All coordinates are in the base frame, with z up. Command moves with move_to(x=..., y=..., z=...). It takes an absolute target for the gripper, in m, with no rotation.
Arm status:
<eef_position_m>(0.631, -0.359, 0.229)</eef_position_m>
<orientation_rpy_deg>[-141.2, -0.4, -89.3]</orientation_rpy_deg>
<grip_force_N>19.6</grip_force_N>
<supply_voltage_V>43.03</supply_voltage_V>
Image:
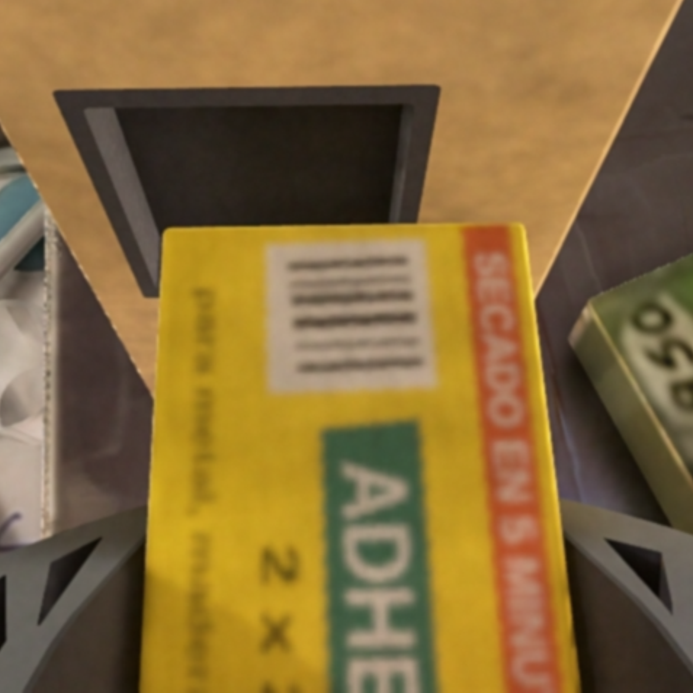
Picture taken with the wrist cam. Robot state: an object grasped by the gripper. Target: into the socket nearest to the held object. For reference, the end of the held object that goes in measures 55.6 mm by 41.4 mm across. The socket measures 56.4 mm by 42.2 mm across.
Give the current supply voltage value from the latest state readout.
43.03 V
